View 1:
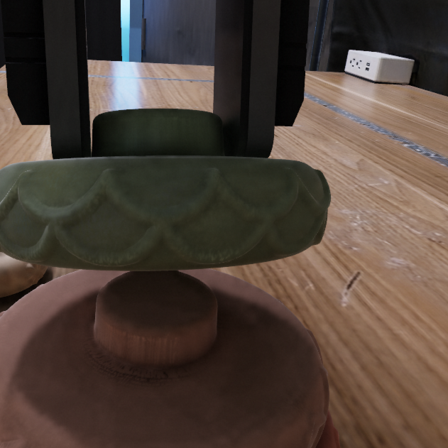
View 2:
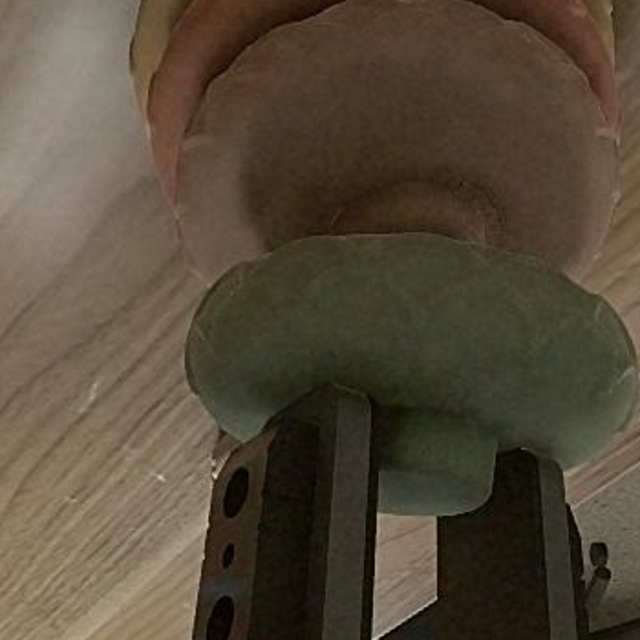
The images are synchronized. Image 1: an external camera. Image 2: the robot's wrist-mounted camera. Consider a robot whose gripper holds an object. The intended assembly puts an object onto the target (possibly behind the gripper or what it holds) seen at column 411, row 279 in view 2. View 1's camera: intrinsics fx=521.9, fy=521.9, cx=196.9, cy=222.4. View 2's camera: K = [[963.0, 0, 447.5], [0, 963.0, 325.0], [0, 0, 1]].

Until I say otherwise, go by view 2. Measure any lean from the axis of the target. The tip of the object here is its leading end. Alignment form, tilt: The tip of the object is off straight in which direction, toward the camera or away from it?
The tip is off straight by 15° toward the camera.
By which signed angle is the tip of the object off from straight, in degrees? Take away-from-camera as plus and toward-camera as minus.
-15°
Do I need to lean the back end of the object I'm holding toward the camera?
Yes.
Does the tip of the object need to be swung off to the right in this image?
No.
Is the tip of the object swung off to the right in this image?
Yes.
